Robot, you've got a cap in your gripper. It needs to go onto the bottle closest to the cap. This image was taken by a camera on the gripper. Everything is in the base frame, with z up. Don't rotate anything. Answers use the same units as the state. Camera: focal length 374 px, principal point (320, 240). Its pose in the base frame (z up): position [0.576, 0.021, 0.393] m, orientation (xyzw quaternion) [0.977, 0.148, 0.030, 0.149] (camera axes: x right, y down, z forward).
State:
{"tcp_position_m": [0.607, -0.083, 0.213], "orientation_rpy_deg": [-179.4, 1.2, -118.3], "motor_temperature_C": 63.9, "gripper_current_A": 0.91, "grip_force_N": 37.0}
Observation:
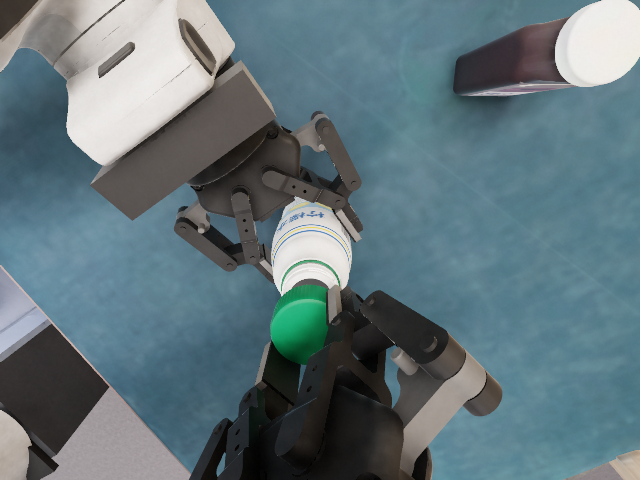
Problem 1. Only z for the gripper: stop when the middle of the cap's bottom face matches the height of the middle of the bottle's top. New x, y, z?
[0.607, -0.083, 0.202]

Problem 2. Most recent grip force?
37.0 N
